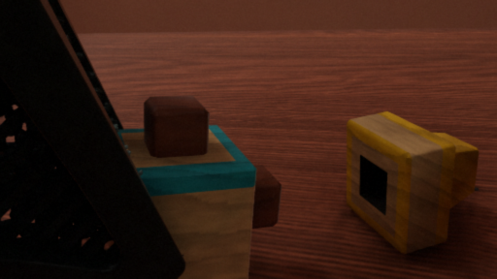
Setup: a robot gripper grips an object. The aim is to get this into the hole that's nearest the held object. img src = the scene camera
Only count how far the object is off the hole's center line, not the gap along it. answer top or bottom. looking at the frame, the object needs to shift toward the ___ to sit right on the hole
bottom
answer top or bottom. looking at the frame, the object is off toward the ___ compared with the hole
top
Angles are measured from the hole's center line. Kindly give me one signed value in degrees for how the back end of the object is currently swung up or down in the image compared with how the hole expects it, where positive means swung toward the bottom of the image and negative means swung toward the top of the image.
-8°
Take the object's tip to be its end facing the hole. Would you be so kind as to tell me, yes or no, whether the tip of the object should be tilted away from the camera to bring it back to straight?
No
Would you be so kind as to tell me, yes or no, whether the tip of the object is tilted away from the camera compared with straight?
Yes
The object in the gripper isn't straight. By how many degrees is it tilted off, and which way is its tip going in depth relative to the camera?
4°, tip away from the camera
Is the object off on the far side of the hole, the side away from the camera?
No
